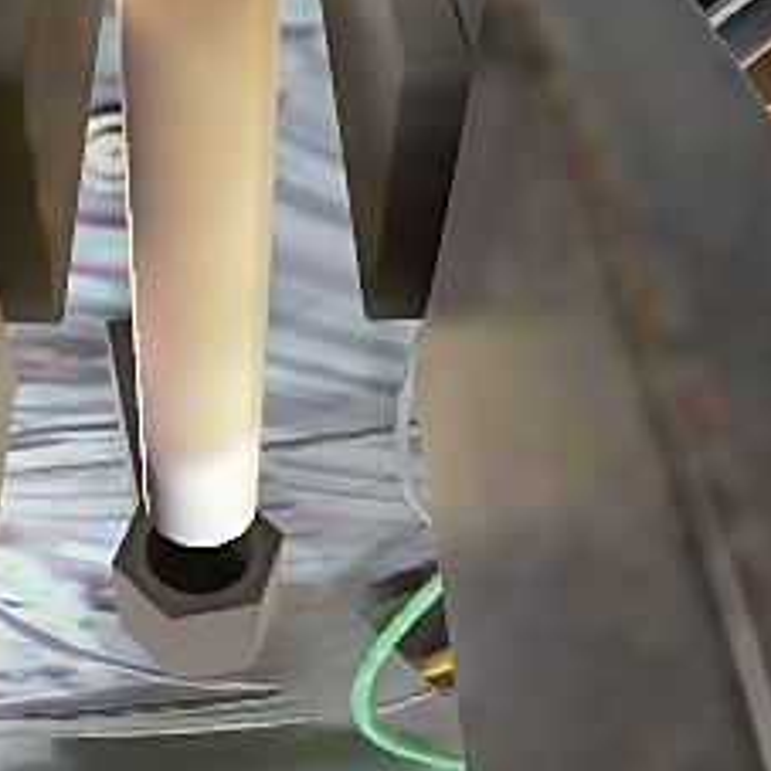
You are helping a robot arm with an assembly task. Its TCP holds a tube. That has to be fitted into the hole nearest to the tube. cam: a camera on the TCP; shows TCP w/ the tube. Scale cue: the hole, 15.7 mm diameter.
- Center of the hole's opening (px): (198, 549)
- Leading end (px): (201, 505)
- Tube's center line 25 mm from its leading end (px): (200, 393)
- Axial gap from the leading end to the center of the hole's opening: 16.6 mm
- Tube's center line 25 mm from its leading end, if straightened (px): (200, 406)
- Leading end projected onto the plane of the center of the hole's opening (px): (201, 557)
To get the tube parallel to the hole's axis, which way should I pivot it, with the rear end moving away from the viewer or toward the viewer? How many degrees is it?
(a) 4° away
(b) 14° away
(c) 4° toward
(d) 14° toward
c
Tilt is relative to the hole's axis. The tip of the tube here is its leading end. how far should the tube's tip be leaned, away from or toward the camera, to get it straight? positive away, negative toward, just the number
+4°
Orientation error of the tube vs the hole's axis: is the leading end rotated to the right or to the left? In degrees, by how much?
0°
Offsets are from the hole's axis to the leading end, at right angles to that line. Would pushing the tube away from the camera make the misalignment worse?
No
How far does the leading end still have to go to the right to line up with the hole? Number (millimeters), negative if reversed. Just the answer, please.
-0.4
